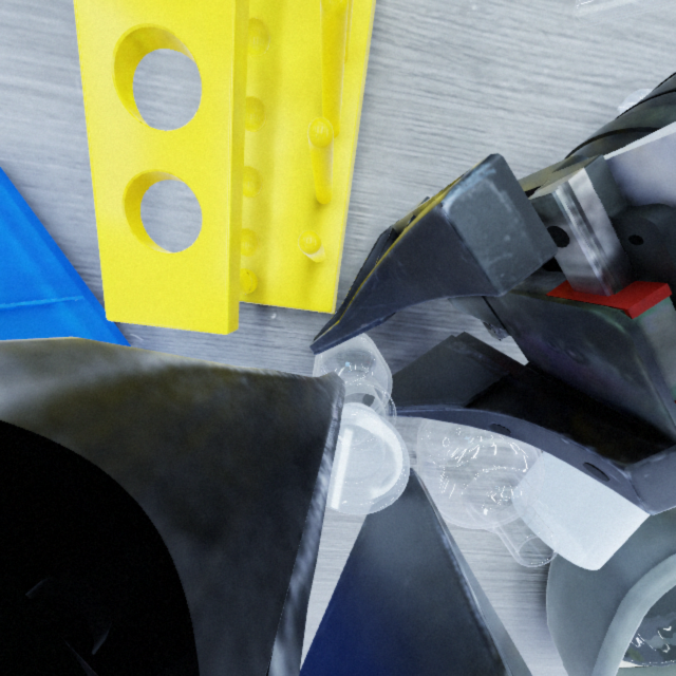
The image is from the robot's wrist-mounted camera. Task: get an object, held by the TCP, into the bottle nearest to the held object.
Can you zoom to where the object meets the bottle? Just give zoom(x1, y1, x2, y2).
zoom(290, 360, 440, 510)
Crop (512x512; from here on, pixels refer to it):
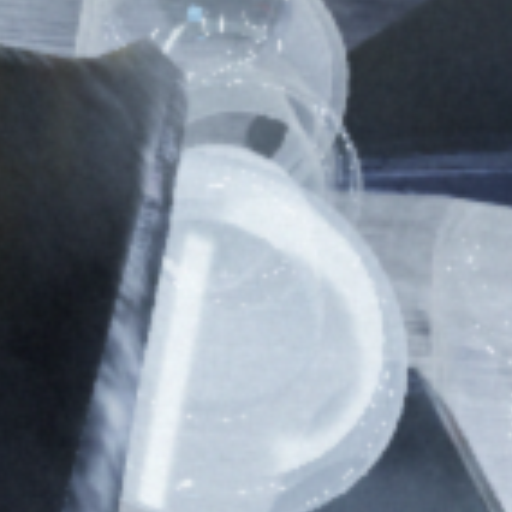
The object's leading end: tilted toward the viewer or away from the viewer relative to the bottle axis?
Away
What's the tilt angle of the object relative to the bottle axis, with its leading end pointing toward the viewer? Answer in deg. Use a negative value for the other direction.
-6
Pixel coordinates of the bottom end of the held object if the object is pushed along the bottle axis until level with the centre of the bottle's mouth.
(218, 197)
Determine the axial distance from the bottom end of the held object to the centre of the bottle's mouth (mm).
6.4 mm
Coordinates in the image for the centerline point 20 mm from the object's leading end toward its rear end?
(198, 340)
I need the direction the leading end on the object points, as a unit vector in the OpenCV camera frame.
[0.19, -0.20, 0.96]
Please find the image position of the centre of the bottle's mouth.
(235, 198)
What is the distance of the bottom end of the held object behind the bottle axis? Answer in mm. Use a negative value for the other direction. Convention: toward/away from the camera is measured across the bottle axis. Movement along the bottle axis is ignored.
-0.7
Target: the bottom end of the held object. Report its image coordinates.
(223, 228)
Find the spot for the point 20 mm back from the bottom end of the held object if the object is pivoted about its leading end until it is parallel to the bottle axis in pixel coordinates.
(245, 354)
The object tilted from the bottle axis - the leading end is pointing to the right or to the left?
Right
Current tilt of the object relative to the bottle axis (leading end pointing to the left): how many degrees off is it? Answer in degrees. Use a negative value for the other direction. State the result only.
-12
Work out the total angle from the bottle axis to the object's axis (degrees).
14°
